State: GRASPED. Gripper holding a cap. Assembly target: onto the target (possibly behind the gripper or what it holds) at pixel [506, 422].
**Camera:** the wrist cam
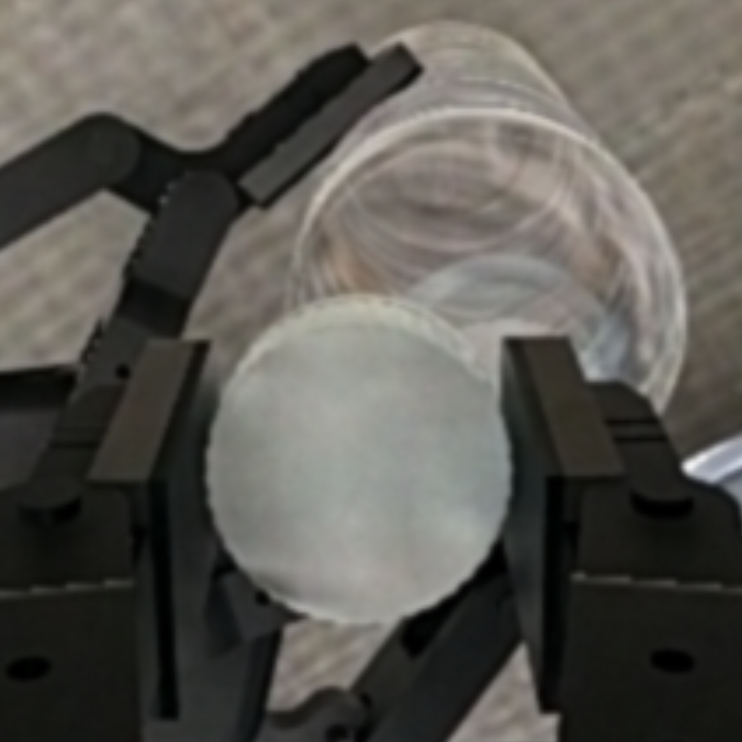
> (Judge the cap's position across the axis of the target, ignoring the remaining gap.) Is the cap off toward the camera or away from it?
toward
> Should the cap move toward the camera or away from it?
away
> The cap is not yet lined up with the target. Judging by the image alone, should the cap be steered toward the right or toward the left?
Toward the right
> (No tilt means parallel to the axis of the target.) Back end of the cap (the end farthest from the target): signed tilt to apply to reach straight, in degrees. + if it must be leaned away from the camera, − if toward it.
8°
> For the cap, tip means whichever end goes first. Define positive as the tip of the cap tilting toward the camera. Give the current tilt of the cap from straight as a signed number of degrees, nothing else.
-8
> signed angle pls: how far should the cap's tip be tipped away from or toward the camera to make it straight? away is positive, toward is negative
-8°
